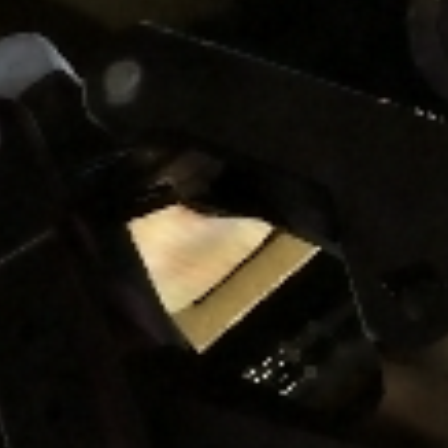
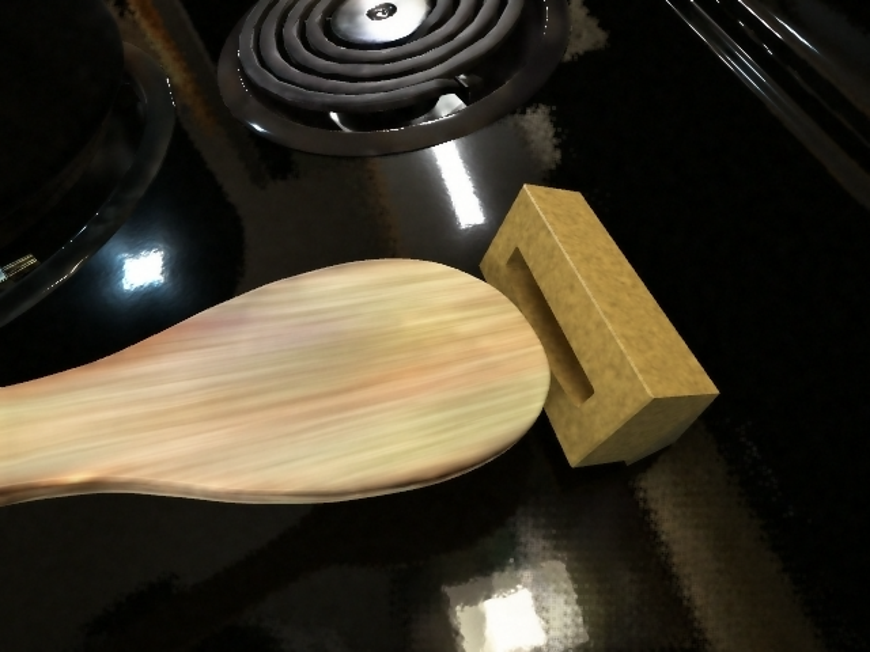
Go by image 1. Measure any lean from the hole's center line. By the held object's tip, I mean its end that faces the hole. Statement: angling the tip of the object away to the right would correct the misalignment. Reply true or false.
false

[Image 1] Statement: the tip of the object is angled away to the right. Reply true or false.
true

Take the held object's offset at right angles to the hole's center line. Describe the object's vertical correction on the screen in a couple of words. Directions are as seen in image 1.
Move it up

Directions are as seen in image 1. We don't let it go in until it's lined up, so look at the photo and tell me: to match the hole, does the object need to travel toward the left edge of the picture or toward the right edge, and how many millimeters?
Toward the right edge, 3 mm

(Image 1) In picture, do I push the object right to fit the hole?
Yes
